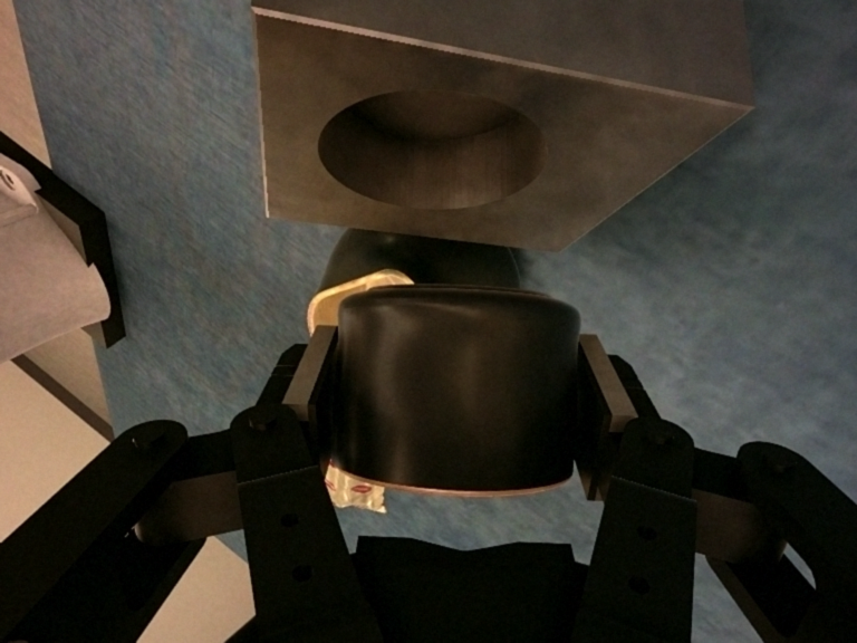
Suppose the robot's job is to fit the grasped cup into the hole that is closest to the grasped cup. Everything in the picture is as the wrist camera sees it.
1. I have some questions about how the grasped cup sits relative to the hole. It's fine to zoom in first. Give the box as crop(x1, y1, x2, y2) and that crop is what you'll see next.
crop(210, 80, 730, 600)
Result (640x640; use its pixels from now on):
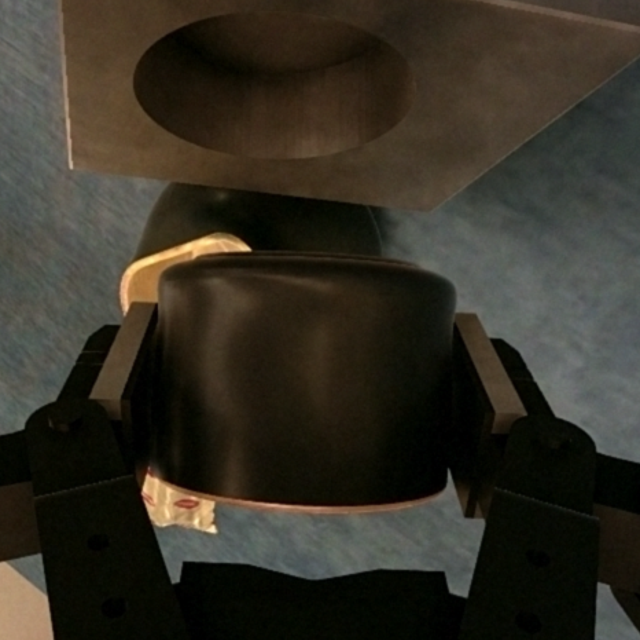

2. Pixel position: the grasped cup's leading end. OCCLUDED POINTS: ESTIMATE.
[306, 263]

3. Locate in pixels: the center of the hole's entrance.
[274, 99]

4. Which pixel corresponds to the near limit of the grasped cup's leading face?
[310, 249]

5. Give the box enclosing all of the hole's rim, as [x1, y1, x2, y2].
[132, 10, 414, 159]

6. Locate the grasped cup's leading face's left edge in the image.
[180, 258]

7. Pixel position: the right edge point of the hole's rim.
[413, 101]

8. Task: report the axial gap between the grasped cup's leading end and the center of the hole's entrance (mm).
35.5

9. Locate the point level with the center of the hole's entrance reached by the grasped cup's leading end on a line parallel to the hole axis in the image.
[309, 98]

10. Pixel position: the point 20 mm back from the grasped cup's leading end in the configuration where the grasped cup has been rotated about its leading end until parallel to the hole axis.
[305, 365]

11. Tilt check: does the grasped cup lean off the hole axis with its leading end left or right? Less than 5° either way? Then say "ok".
ok

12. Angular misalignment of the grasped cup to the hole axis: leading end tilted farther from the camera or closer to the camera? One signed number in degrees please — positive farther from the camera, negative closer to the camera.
-12

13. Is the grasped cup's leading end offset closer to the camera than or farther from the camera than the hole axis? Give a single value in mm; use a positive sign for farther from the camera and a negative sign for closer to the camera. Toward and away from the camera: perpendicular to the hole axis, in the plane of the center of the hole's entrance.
-0.3
